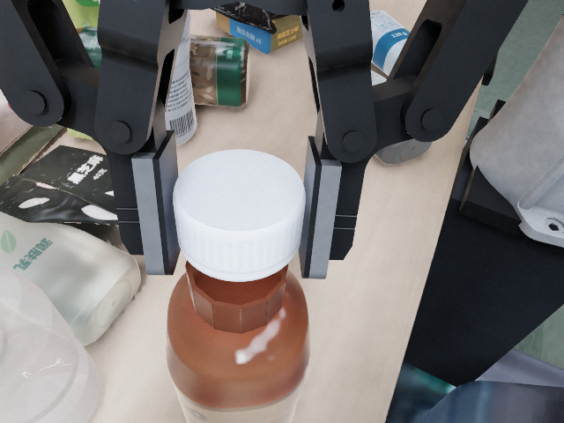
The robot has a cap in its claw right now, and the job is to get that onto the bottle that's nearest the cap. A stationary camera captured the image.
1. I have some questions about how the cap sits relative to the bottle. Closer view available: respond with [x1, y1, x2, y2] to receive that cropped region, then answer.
[150, 180, 350, 380]
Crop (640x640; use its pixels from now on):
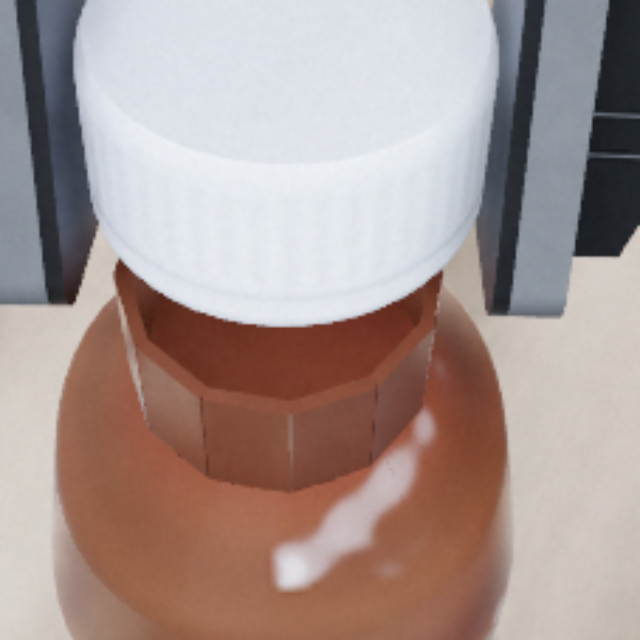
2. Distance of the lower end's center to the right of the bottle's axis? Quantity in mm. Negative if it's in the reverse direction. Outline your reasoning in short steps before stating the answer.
Lower end at (289, 180), bottle at (281, 264)
Gap along the axis ≈ 5.8 mm
Pushed straight on, it lands at (289, 214)
Its miss has a component of 8.5 px to the right
Scale that way ≈ 9.86 px/mm
Offset = 8.5 / 9.86 = 0.9 mm
=> 0.9
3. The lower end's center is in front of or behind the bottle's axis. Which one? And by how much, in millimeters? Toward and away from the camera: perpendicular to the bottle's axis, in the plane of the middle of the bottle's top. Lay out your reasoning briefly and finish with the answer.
Lower end at (289, 180), bottle at (281, 264)
Gap along the axis ≈ 5.8 mm
Pushed straight on, it lands at (289, 214)
Its miss has a component of 50.1 px away from the viewer
Scale that way ≈ 8.15 px/mm
Offset = 50.1 / 8.15 = 6.1 mm
=> Behind, 6.1 mm
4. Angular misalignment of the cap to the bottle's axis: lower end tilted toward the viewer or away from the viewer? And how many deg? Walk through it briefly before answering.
Lower end at (289, 180)
20 mm back along its center line: (289, 26)
If it were straight, that would be at (289, 46)
The difference has a component of 21.4 px away from the viewer
At about 8.23 px/mm, that's 21.4 / 8.23 = 2.6 mm
Its top leans asin(2.6 / 20) = 7° that way, so its lower end points toward the viewer
=> Toward, 7 degrees
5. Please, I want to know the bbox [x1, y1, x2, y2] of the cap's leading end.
[93, 54, 481, 334]
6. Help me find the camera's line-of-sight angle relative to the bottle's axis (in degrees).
33 degrees
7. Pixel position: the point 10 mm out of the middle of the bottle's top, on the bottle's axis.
(280, 206)
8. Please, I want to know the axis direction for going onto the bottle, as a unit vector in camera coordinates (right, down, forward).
[-0.07, 0.64, 0.77]
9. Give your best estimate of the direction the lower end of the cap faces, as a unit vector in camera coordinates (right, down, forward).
[-0.06, 0.73, 0.68]
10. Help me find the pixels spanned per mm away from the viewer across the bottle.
8.4
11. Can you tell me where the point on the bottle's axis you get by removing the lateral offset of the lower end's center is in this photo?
(281, 231)
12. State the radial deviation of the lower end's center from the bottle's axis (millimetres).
6.2 mm
